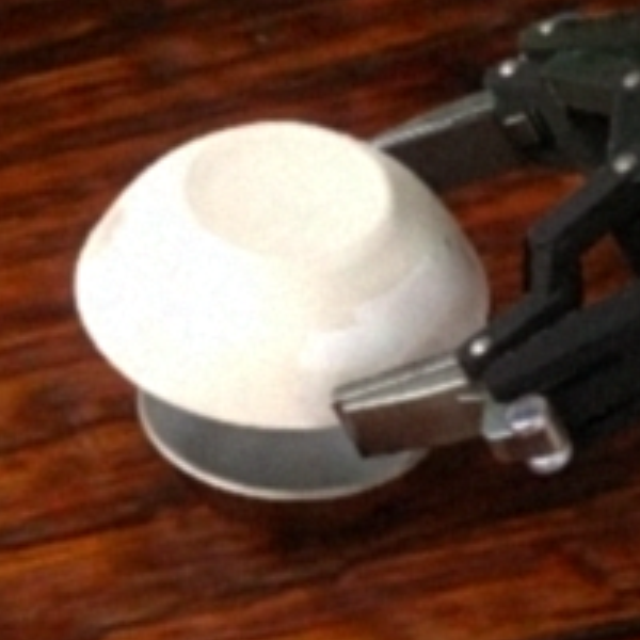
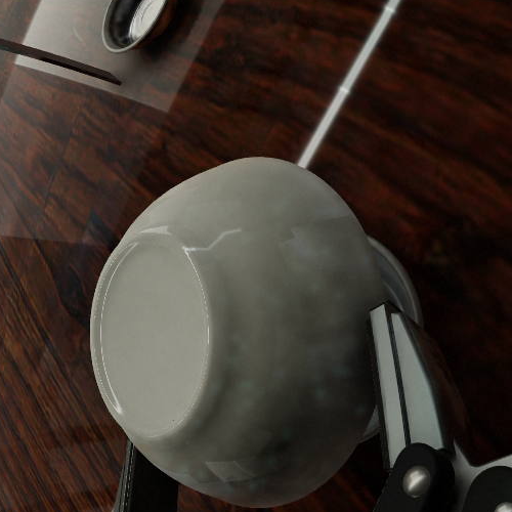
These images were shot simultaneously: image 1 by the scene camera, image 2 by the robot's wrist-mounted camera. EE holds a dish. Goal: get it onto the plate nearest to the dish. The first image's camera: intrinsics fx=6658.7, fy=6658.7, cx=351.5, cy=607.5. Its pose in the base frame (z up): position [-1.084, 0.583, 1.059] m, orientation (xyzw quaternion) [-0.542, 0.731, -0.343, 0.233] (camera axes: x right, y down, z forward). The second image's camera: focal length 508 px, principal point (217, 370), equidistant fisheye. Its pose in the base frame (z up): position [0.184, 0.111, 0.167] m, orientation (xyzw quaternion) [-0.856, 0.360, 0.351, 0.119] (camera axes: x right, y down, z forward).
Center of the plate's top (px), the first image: (292, 396)
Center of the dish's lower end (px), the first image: (282, 292)
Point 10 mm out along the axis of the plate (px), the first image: (293, 365)
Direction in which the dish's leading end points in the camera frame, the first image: [-0.03, 0.72, 0.69]
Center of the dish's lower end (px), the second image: (233, 333)
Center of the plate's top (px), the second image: (316, 337)
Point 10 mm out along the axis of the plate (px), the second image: (299, 336)
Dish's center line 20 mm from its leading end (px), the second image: (179, 334)
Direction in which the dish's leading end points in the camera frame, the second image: [0.72, -0.06, 0.69]
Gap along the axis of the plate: 36 mm
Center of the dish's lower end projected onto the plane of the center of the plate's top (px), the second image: (303, 334)
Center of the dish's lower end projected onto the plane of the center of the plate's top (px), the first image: (278, 407)
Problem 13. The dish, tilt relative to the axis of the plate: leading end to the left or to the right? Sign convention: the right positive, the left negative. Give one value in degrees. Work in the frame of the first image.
+0.3
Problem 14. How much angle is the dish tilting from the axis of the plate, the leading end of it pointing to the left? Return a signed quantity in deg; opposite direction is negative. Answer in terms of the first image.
-0.3
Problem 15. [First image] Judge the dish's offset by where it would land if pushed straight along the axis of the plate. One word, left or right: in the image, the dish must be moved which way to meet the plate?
right
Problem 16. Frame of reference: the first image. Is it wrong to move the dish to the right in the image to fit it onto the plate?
No
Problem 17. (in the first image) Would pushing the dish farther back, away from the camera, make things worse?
No
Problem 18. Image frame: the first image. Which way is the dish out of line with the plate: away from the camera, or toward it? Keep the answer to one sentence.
It is out of line toward the camera.
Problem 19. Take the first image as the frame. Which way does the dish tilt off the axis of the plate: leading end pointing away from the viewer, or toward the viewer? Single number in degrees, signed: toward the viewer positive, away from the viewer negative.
-2.7
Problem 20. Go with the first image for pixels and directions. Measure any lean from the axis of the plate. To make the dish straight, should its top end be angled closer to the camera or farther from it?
It should be angled farther from the camera.
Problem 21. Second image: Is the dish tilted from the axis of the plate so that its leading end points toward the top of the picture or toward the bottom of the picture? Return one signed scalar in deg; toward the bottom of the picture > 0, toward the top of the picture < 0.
-1.0
